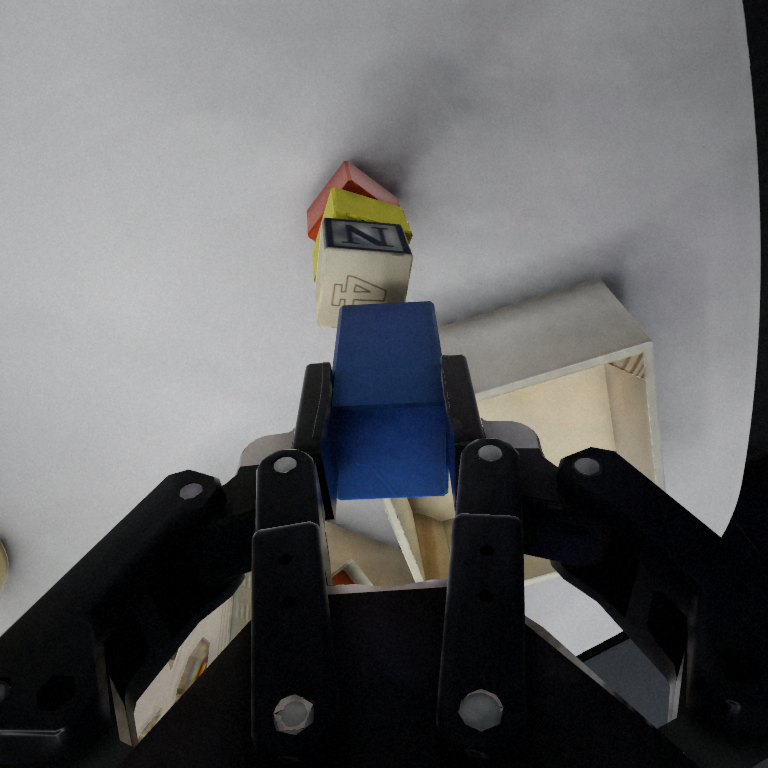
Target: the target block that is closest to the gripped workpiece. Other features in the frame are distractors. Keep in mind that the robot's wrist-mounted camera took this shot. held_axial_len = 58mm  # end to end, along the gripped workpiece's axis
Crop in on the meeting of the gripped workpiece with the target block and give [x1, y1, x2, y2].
[160, 110, 550, 500]
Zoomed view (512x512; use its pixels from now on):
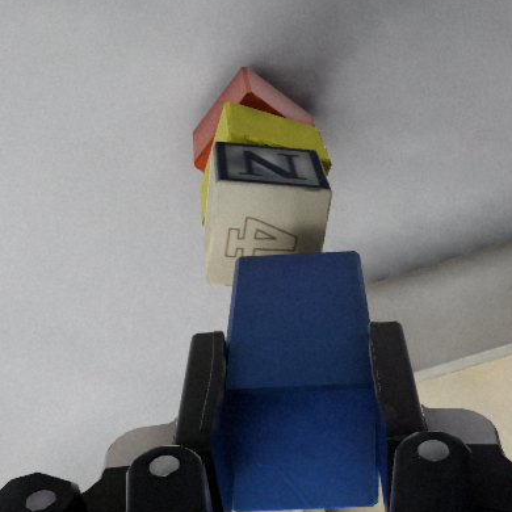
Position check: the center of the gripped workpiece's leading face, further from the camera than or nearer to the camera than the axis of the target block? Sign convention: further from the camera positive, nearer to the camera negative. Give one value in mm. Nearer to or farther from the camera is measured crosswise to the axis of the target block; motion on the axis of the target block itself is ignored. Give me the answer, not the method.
8.6
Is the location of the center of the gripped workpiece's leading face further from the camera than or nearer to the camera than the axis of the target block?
further
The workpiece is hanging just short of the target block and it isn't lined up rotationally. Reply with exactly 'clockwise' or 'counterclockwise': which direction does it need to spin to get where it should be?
clockwise
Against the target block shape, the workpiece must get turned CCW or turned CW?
CW
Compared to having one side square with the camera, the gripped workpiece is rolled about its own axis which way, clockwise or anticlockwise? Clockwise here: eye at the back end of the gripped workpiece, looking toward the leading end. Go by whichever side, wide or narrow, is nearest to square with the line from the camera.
anticlockwise
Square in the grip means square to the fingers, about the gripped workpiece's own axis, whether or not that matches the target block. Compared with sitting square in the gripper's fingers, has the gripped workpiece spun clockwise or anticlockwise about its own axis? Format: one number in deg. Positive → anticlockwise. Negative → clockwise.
-1
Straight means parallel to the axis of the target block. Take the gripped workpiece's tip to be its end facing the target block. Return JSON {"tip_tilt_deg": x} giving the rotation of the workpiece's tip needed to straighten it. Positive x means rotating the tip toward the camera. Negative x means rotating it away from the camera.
{"tip_tilt_deg": 3}
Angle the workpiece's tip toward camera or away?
toward
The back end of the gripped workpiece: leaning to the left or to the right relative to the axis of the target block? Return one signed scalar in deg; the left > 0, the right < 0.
5
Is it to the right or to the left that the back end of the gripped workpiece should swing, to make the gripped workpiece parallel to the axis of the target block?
right
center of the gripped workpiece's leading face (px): (299, 307)
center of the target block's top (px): (268, 239)
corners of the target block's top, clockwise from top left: (216, 179), (333, 190), (315, 293), (205, 285)
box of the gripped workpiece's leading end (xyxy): [233, 249, 361, 360]
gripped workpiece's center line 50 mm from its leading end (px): (301, 427)
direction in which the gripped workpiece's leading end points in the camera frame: [0.00, -0.52, 0.85]
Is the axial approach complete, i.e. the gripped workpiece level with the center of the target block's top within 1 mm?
no
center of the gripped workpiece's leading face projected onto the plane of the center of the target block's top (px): (290, 264)
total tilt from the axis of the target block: 6 degrees
